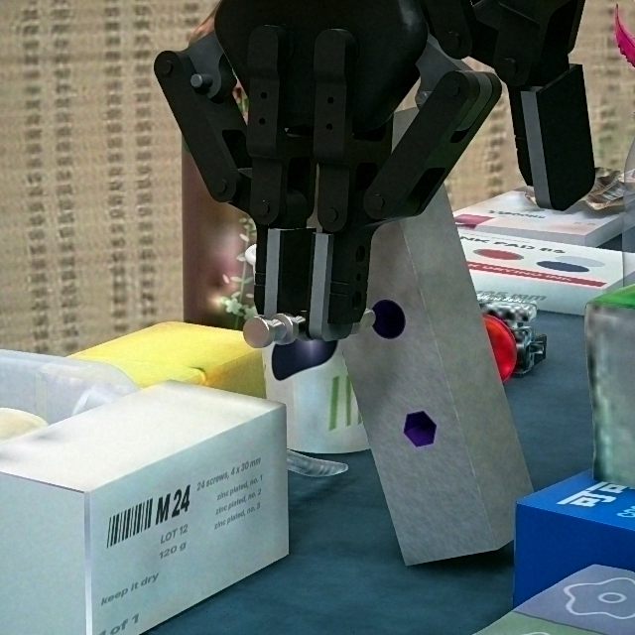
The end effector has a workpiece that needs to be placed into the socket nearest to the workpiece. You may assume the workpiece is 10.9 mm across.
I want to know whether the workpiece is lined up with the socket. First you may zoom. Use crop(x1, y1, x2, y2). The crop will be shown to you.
crop(340, 250, 450, 360)
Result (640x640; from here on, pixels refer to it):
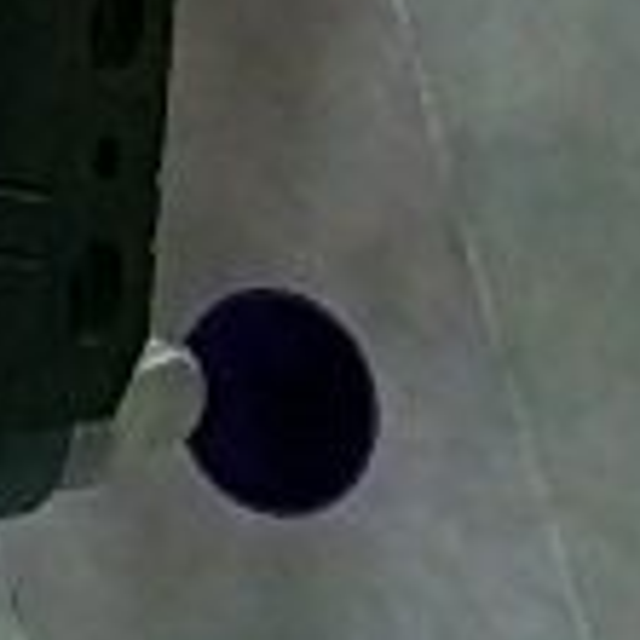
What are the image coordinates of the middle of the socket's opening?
(276, 403)
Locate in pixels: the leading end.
(165, 389)
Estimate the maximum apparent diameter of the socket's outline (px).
216 px
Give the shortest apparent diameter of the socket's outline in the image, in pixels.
184 px
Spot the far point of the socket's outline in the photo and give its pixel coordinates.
(191, 438)
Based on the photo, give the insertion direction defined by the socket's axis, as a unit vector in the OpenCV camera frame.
[0.50, -0.20, 0.84]
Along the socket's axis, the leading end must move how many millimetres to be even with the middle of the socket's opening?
14 mm
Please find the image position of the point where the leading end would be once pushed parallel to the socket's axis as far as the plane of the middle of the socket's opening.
(268, 346)
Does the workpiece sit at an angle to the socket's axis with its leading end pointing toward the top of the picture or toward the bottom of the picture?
Down
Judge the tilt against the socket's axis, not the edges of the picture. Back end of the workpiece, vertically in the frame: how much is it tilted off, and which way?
7°, up
